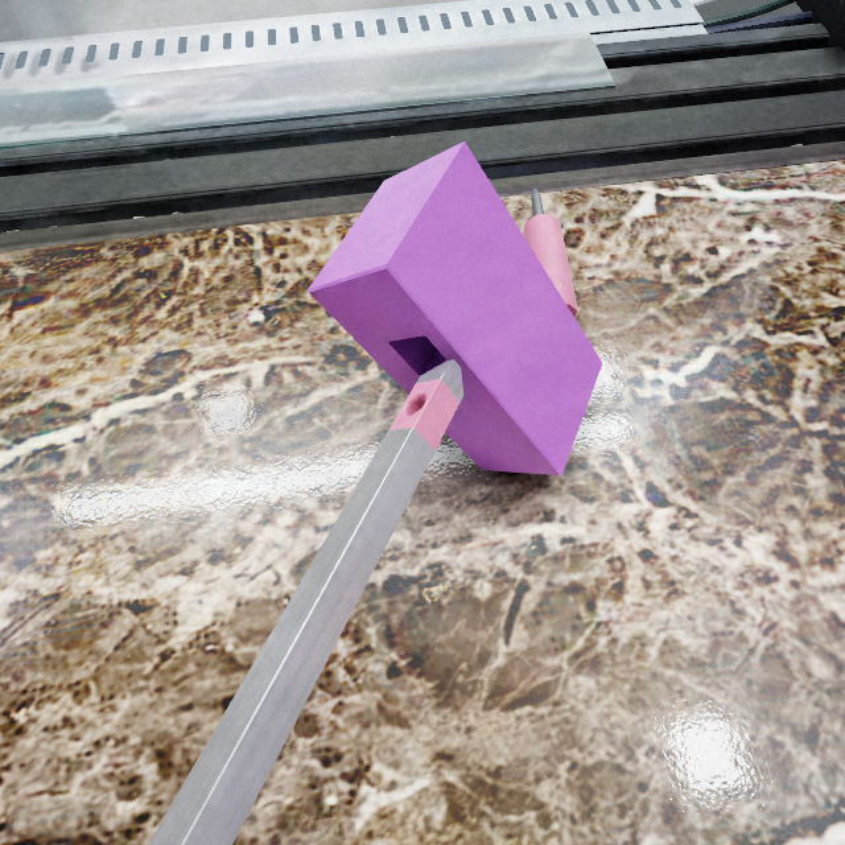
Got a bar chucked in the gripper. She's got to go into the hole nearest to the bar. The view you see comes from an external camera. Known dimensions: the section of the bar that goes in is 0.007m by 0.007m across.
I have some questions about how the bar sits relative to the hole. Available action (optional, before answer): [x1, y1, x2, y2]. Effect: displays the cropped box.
[320, 290, 600, 570]
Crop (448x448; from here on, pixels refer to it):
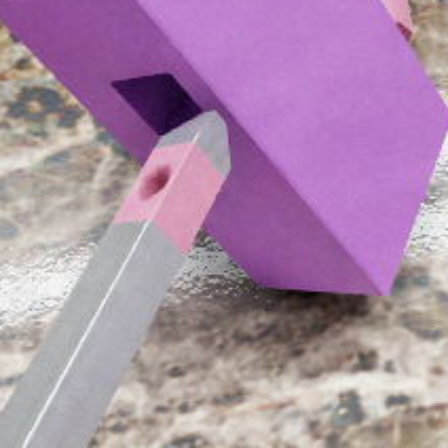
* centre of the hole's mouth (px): x=164, y=106
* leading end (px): x=214, y=118
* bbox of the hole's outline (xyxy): [108, 72, 220, 136]
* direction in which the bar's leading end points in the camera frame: [0.42, -0.76, 0.50]
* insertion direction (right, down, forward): [0.41, -0.81, 0.41]
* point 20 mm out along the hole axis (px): x=97, y=227
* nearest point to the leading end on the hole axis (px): x=157, y=119
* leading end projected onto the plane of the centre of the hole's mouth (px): x=221, y=104
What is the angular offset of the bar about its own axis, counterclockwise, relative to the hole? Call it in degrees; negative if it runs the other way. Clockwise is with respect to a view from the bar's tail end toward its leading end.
2
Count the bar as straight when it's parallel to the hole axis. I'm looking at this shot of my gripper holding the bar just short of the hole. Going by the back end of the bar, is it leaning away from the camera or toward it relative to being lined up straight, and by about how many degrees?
Toward the camera, 5°
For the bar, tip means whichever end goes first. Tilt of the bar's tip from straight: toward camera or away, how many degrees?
Away, 5°
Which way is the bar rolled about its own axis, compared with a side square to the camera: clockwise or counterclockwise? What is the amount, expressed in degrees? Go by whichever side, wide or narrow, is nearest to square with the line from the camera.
35° clockwise
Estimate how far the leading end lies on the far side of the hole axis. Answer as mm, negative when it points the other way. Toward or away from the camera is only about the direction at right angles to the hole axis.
-7.1
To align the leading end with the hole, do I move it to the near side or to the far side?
far side
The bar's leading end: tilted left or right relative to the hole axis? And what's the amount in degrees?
2° right
